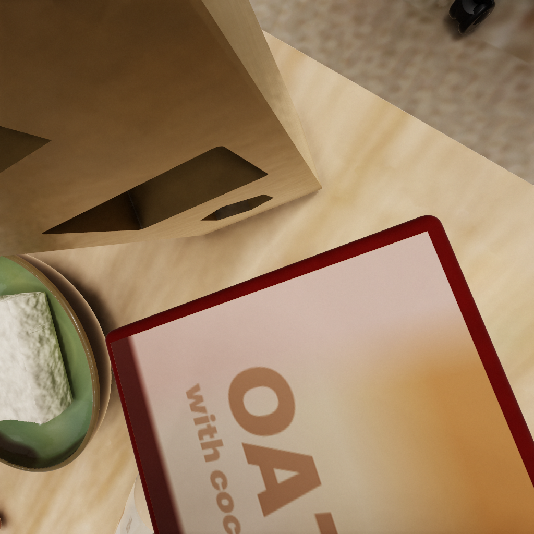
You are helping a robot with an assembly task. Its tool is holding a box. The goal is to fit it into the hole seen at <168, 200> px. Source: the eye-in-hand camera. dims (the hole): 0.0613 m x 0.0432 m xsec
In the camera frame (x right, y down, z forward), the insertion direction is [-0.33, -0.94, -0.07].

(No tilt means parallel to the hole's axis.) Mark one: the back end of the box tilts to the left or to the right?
left
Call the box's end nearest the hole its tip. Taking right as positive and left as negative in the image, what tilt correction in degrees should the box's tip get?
-2°
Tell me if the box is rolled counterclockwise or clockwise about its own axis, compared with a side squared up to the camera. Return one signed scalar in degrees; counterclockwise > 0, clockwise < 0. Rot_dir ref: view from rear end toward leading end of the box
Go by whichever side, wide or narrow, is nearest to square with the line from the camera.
16
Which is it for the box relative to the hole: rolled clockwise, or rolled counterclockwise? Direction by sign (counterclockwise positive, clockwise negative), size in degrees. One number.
-1
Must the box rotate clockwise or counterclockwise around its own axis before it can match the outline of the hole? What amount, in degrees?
Counterclockwise, 1°
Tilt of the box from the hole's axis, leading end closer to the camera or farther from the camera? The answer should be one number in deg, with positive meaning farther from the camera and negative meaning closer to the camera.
10
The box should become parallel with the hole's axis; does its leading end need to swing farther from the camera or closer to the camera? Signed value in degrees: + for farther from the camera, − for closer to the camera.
-10
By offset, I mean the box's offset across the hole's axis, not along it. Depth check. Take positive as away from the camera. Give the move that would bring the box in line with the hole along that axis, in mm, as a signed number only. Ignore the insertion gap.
+33
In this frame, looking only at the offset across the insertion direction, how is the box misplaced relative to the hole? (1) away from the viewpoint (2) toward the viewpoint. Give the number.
2
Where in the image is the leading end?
(273, 279)
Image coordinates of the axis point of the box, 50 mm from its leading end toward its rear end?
(349, 504)
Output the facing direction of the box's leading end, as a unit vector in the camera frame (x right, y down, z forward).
[-0.32, -0.94, 0.12]
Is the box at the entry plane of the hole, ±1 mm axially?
No
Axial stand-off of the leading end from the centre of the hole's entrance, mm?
33 mm
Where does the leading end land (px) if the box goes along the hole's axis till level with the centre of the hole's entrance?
(226, 142)
